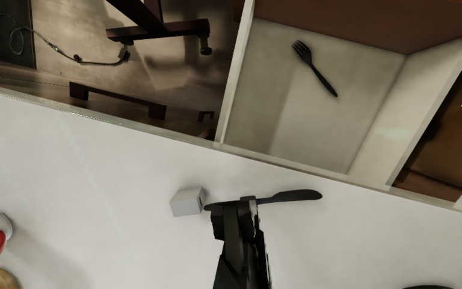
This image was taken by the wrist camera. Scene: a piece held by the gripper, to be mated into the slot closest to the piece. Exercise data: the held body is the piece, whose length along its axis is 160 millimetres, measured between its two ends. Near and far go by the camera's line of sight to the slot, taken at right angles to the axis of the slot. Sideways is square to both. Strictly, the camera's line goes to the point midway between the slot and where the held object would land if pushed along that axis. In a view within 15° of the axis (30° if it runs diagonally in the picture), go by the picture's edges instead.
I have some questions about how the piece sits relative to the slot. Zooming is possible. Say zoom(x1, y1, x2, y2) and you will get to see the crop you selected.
zoom(150, 160, 250, 260)
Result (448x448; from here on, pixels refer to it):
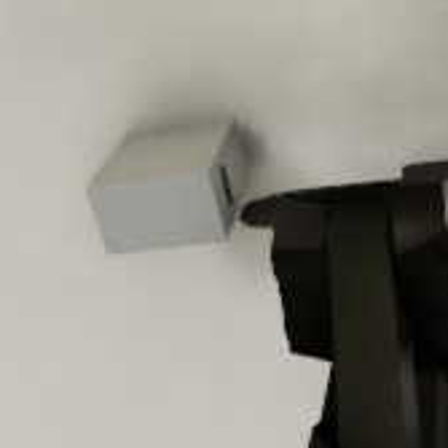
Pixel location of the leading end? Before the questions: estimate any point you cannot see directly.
[240, 216]
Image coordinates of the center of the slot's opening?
[226, 185]
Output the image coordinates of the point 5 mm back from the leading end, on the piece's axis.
[255, 214]
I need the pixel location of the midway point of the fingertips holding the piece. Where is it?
[442, 189]
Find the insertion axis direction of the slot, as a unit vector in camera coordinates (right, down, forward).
[-0.98, 0.16, 0.10]
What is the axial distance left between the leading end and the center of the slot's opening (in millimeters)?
2.5 mm
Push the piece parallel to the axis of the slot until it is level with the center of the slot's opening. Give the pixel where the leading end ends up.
[232, 217]
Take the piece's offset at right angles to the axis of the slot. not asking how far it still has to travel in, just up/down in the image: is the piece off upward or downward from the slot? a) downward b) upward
a
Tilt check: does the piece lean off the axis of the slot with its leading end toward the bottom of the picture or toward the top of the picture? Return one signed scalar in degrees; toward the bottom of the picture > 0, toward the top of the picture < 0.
0.6
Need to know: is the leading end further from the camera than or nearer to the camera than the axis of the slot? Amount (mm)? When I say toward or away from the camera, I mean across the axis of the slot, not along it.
Unclear from this view: probably between 1.0 mm further and 11.0 mm further. A closer look or another angle would help.
